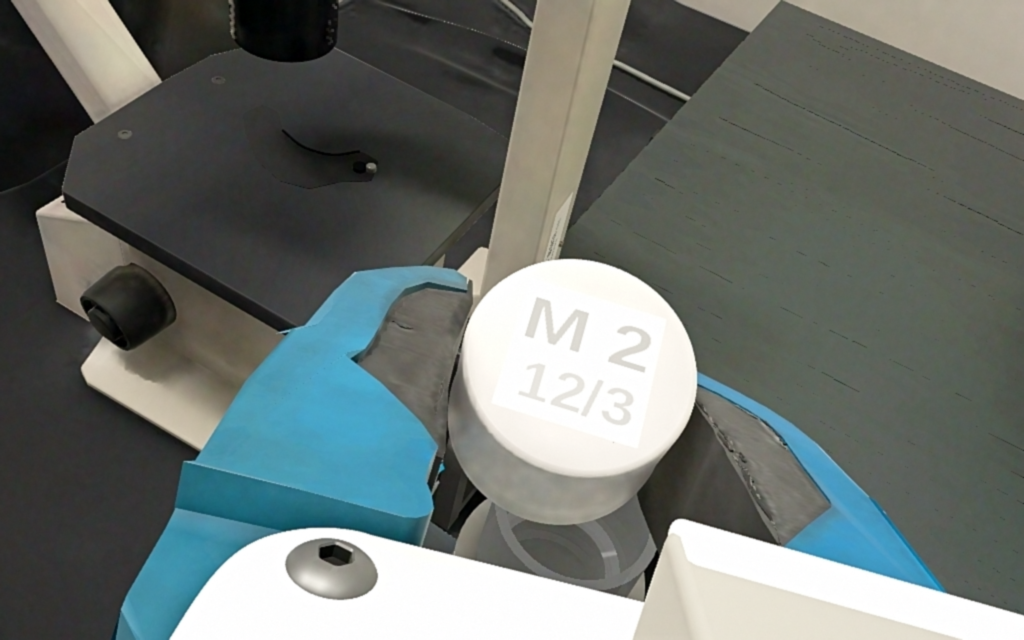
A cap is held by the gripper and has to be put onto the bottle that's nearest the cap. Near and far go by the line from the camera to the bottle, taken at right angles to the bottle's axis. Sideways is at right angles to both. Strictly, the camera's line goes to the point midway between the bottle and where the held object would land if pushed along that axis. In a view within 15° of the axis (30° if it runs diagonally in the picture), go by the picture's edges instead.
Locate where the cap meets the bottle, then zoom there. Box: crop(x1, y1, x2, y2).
crop(360, 150, 840, 630)
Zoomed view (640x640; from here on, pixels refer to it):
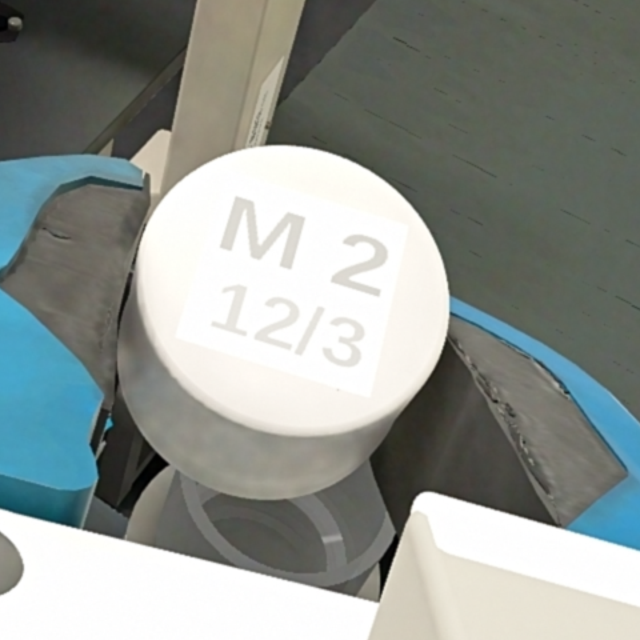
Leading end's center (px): (260, 356)
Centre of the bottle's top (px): (291, 479)
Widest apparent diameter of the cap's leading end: 288 px
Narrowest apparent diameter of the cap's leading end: 265 px
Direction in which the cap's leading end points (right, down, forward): [-0.12, 0.45, 0.89]
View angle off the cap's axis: 23°
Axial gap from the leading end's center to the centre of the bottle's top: 20.9 mm
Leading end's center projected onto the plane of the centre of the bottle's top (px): (231, 433)

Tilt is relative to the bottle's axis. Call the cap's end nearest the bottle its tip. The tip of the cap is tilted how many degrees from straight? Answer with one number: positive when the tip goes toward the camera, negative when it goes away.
-16°

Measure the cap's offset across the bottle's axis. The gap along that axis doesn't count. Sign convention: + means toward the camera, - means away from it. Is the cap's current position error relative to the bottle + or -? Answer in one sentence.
The error is -.

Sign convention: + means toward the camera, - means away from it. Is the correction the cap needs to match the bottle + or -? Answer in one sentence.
The correction is +.
